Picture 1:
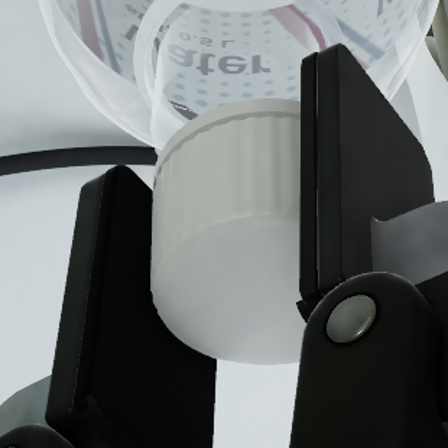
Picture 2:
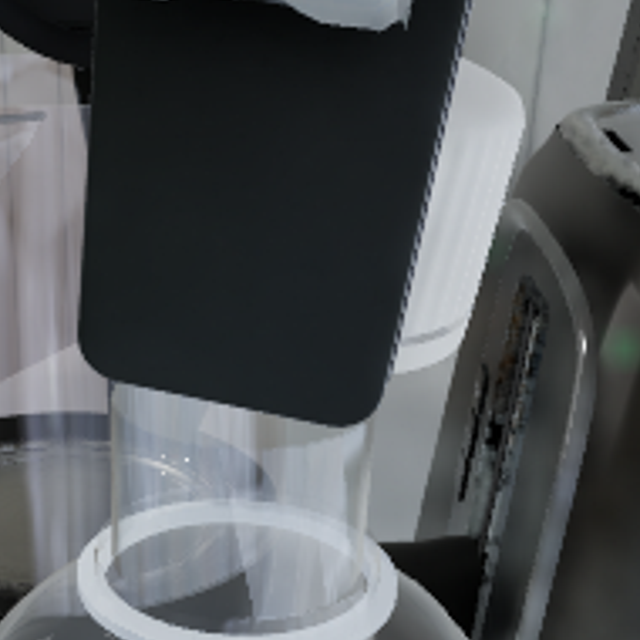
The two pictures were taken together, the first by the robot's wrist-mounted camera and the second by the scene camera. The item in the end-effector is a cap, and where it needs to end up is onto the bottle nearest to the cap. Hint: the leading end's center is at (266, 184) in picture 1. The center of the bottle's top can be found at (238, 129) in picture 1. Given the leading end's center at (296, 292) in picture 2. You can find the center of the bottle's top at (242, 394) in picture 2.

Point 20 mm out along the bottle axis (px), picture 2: (251, 151)

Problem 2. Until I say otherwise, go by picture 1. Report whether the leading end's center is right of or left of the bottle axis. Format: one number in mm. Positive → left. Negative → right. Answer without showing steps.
-3.4

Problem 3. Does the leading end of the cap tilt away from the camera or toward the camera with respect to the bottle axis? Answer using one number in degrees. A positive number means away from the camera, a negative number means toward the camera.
-11

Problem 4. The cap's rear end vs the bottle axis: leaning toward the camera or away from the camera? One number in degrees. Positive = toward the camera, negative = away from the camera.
-11
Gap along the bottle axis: 8.7 mm

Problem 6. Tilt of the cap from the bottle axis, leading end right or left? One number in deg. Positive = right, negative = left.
0
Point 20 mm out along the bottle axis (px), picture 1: (238, 222)
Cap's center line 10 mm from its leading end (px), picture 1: (269, 244)
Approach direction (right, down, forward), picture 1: [-0.02, -0.59, 0.81]
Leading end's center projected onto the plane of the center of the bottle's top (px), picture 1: (265, 145)
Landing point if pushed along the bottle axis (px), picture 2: (290, 393)
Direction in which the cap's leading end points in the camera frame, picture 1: [-0.03, -0.73, 0.69]

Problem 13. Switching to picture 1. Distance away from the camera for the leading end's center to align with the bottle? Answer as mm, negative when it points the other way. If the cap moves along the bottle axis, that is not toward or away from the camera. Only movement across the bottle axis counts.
-2.4

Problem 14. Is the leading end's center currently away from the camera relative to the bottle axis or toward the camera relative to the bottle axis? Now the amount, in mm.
2.4 mm away

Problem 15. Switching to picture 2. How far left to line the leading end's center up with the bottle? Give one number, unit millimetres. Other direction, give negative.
4.1

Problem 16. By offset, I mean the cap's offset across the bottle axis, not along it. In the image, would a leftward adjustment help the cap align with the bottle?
Yes
